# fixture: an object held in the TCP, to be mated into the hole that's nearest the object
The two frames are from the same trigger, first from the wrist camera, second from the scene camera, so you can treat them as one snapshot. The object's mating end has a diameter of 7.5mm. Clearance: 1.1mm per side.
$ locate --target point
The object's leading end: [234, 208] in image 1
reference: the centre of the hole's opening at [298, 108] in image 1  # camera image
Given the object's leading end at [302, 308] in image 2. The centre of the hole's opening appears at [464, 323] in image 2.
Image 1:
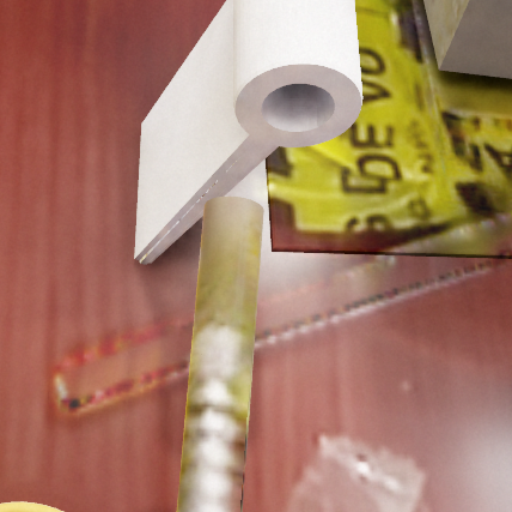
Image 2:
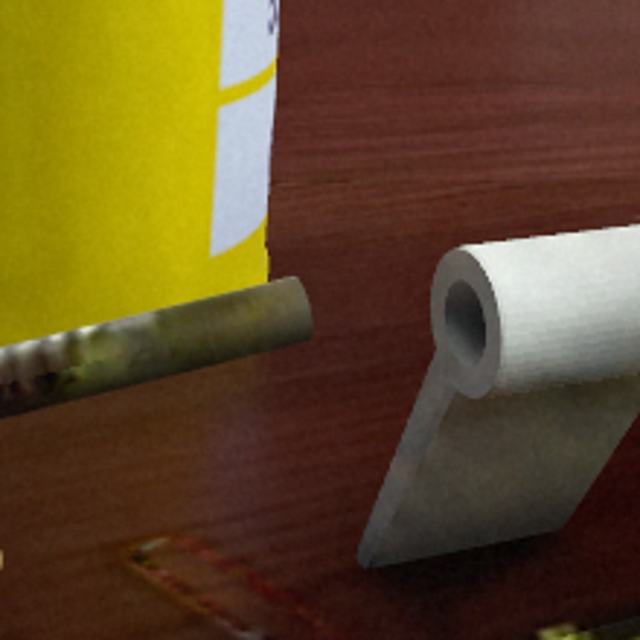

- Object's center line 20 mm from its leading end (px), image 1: [222, 368]
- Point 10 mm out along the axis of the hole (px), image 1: [300, 172]
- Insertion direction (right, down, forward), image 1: [0.00, -0.92, 0.39]
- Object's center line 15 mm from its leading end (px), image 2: [171, 341]
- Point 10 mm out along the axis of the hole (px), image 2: [382, 335]
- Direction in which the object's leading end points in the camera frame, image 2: [0.92, -0.25, 0.29]
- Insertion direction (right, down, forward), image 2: [0.90, -0.14, 0.41]
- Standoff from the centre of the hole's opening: 15.8 mm
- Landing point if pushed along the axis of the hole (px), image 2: [430, 291]
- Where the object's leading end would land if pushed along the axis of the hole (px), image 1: [233, 104]

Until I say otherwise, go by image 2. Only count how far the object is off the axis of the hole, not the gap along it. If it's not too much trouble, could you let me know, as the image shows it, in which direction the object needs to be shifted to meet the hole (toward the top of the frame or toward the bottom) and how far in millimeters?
Toward the bottom of the frame, 4.1 mm

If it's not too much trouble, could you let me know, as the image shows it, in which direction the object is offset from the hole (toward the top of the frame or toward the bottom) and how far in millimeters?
Toward the top of the frame, 4.1 mm

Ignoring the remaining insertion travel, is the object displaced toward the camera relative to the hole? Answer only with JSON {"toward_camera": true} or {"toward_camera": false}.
{"toward_camera": false}

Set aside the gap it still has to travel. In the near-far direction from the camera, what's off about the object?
It's too far from the camera.

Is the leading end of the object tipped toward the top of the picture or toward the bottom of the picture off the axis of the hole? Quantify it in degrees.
6° up

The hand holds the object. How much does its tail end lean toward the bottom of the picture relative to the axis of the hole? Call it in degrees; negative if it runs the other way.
6

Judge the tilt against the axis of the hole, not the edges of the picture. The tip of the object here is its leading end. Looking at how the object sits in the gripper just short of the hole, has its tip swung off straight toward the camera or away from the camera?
Its tip has swung 7° toward the camera.

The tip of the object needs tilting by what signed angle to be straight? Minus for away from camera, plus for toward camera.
-7°
